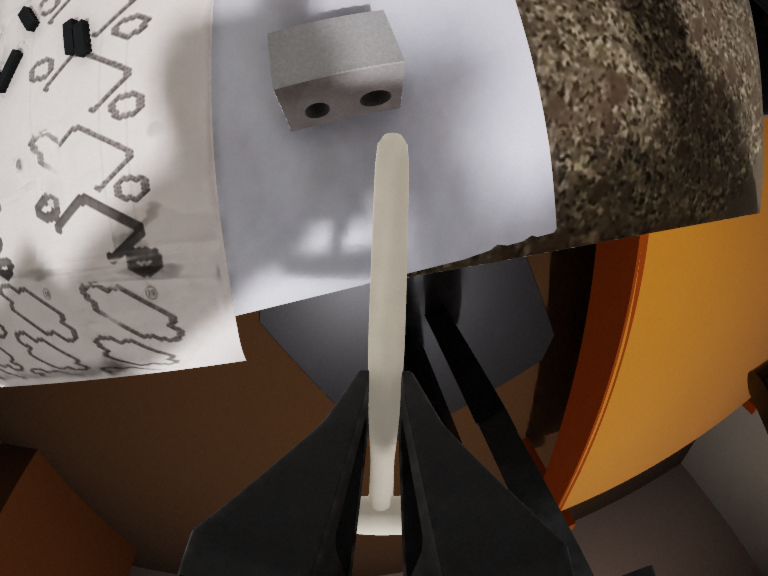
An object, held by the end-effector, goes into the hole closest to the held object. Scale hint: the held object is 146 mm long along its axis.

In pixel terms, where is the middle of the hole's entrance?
[375, 98]
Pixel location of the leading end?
[392, 136]
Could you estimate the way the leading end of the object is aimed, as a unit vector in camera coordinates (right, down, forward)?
[0.03, -0.99, 0.13]
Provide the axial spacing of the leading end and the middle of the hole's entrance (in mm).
19.1 mm
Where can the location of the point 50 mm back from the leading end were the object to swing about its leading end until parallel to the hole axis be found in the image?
[428, 262]
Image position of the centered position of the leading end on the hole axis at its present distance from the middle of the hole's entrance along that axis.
[387, 136]
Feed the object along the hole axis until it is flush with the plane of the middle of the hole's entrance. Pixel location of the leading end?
[381, 98]
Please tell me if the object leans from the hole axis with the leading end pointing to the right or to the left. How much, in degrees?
Right, 15.0°
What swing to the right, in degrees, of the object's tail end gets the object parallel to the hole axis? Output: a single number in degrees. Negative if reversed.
+15.0
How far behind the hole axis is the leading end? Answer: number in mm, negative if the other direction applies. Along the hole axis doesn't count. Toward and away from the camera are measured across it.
+1.0
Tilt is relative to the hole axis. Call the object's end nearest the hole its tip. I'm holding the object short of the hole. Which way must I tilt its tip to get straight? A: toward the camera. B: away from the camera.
A
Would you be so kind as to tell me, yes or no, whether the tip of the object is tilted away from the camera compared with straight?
Yes
